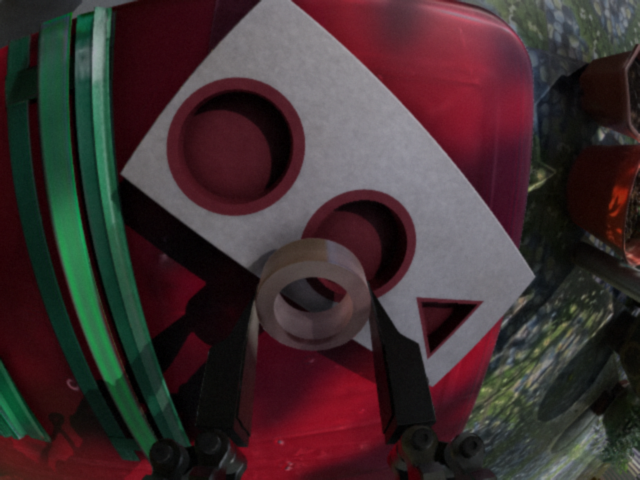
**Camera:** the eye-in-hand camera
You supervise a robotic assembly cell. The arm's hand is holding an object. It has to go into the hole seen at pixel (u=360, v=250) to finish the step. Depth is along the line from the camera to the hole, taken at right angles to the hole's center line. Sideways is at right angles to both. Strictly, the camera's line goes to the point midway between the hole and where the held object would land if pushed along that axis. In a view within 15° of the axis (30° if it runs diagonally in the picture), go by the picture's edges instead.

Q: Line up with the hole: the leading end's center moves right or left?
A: right
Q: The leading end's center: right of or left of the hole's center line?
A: left
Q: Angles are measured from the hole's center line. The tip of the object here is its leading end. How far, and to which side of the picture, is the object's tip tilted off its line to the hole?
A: 11° to the right
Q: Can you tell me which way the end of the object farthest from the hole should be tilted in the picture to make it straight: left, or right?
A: Right
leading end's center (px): (313, 284)
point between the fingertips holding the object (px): (313, 287)
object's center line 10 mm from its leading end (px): (313, 299)
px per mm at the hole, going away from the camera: 2.1
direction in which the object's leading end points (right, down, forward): [-0.02, -0.44, 0.90]
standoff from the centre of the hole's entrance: 8 mm
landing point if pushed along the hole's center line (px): (309, 275)
